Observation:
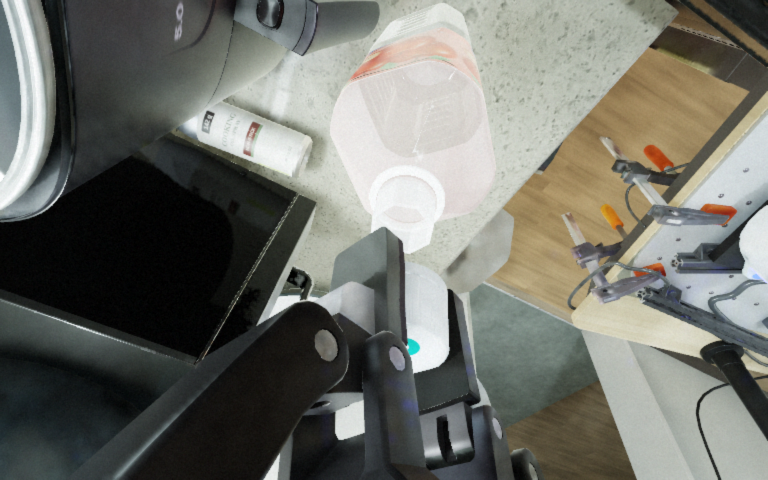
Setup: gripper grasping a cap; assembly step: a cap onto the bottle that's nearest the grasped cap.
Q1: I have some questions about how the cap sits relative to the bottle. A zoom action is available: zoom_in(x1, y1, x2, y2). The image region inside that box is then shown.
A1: zoom_in(280, 150, 500, 370)
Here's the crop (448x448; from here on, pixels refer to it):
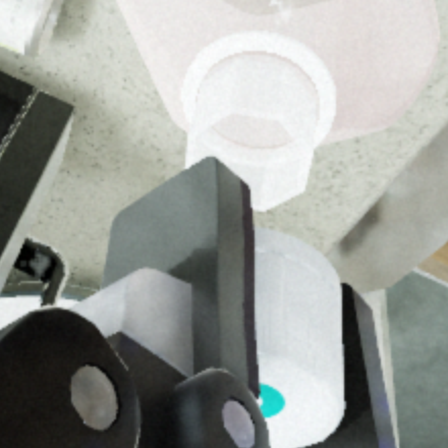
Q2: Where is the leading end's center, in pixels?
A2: [242, 289]
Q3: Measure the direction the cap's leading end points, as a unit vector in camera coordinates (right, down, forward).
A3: [0.10, -0.70, 0.71]
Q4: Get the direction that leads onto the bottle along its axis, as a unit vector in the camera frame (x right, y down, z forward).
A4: [0.13, -0.63, 0.77]
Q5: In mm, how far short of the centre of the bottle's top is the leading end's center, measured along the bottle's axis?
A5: 29 mm
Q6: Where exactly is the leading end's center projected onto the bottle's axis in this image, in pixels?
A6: [231, 272]
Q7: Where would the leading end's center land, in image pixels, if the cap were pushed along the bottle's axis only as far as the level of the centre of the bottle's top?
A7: [256, 178]
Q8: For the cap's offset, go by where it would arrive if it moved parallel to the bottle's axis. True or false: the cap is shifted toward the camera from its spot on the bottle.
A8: False
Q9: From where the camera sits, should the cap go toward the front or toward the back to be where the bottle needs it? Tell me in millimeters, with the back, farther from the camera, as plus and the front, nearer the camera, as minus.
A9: -4 mm
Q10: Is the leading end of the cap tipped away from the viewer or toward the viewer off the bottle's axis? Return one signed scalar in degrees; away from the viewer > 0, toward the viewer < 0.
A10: -5
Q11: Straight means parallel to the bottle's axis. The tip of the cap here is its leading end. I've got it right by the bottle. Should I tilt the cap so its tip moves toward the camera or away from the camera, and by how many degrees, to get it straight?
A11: Tip away from the camera, 5°
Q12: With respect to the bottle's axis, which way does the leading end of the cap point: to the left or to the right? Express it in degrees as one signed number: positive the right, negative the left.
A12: -2
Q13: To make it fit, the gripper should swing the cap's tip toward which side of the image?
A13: Right
